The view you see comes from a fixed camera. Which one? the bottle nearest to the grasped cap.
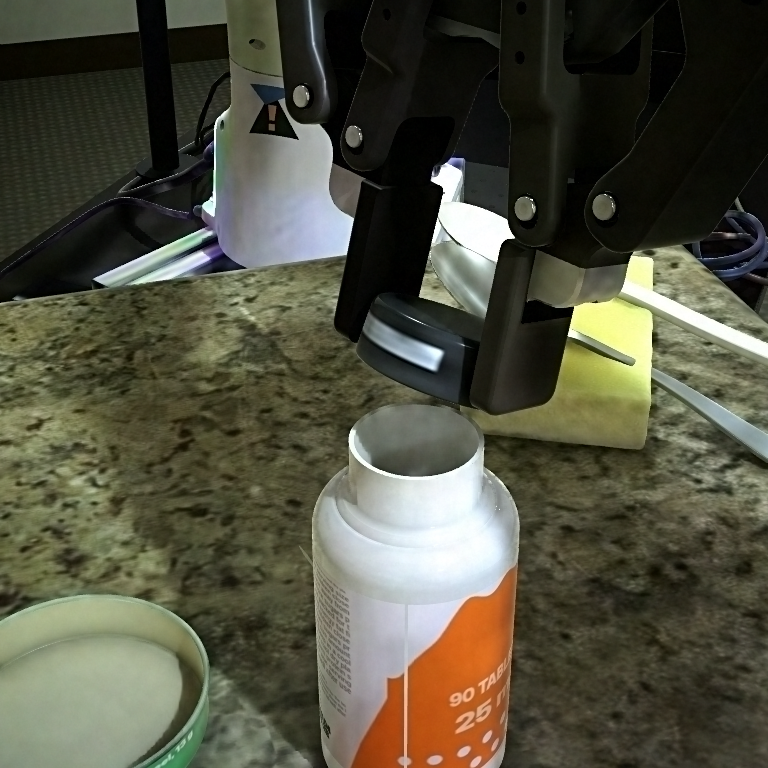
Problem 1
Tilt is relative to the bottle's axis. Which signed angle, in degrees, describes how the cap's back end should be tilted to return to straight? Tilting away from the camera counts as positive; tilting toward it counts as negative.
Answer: -20°
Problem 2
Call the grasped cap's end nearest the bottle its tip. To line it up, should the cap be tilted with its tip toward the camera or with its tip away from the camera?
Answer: Tilt it 20° with its tip away from the camera.
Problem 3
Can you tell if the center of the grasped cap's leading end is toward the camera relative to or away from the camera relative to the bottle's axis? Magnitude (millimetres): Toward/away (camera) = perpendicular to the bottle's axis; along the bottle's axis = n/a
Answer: 4.6 mm away
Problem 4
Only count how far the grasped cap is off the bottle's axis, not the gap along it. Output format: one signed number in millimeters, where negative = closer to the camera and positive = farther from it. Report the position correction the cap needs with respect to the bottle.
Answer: -4.6
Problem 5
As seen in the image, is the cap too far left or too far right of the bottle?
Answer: Too far right
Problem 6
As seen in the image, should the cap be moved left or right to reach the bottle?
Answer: Left
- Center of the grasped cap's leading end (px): [437, 379]
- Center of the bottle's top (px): [416, 439]
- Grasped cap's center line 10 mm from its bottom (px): [452, 338]
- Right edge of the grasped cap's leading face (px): [520, 407]
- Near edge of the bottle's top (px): [415, 480]
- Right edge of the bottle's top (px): [485, 440]
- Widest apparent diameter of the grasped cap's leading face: 175 px
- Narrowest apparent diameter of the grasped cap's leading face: 35 px
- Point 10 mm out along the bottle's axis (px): [416, 403]
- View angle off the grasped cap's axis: 78 degrees
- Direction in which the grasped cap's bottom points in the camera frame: [-0.32, 0.92, 0.22]
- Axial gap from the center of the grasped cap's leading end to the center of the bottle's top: 13.7 mm
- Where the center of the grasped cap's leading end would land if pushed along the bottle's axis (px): [436, 428]
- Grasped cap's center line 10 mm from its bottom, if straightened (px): [438, 341]
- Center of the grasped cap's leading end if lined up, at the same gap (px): [416, 389]
